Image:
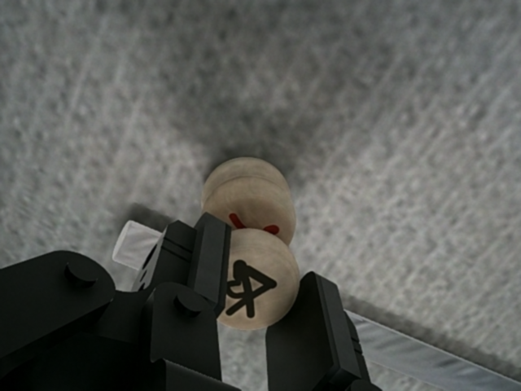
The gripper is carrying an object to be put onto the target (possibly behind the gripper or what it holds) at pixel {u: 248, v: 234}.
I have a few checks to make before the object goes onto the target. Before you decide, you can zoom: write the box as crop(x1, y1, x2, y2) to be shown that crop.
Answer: crop(140, 180, 320, 360)
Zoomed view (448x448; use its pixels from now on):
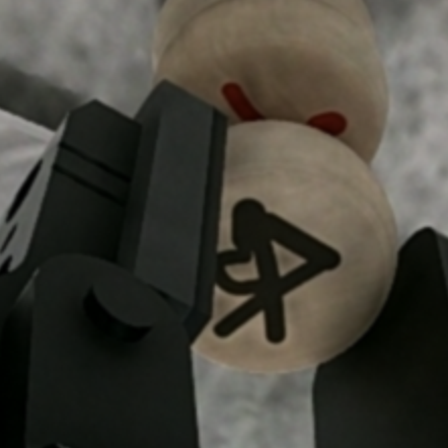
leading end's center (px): x=269, y=218
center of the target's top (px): x=271, y=135
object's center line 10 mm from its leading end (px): x=269, y=270
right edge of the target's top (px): x=384, y=132
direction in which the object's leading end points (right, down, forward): [-0.02, -0.40, 0.92]
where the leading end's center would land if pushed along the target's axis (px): x=268, y=175
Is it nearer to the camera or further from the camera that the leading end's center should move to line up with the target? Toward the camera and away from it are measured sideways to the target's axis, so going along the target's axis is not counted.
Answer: nearer
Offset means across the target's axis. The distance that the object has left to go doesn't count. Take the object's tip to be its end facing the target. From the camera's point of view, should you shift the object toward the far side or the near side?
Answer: The near side
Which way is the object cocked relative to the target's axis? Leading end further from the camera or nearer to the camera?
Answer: further
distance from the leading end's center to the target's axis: 5.4 mm
